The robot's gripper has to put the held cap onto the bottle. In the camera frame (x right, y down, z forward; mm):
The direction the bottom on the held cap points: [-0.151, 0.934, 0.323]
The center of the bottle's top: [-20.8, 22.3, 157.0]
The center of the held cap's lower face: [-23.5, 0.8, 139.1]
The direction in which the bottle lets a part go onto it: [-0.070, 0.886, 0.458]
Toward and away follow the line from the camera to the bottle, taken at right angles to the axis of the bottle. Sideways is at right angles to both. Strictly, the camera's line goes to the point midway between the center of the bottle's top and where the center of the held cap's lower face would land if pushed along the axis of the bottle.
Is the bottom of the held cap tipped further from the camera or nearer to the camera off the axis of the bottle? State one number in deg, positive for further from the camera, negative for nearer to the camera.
-8
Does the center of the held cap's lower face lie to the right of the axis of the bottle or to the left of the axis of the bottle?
left
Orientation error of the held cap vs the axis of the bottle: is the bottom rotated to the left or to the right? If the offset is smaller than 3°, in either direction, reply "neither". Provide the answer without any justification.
left
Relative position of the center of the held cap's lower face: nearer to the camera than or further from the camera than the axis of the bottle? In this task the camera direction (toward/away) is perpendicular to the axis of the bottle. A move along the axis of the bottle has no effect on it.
nearer
